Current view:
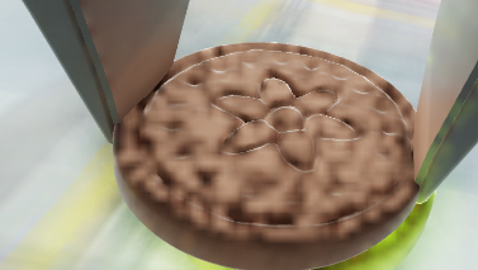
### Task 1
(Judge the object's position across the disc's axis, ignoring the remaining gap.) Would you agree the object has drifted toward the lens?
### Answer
Yes
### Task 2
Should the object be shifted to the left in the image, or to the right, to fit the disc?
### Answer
It should be shifted to the right.
